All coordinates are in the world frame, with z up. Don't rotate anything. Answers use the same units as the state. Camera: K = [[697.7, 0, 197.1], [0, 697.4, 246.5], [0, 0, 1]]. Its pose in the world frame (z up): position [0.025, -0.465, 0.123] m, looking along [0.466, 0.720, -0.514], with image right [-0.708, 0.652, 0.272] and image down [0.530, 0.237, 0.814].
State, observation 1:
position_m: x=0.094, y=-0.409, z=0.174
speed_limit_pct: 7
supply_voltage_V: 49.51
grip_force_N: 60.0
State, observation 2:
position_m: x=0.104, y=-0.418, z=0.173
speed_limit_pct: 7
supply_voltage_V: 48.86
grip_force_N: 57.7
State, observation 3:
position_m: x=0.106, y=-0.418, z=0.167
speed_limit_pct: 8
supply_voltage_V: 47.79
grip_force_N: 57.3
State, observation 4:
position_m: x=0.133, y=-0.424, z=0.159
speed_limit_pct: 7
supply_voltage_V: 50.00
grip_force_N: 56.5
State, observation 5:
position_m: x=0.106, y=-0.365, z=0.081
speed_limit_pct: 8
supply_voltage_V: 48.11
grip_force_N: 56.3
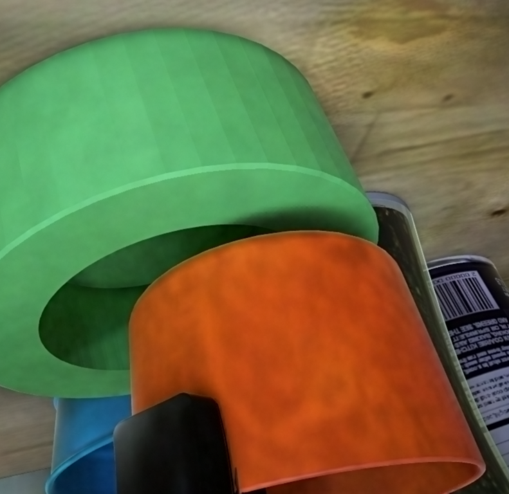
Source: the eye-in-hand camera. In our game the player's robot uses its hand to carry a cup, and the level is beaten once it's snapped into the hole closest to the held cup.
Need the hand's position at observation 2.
x=0.104, y=-0.418, z=0.173
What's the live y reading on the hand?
-0.365
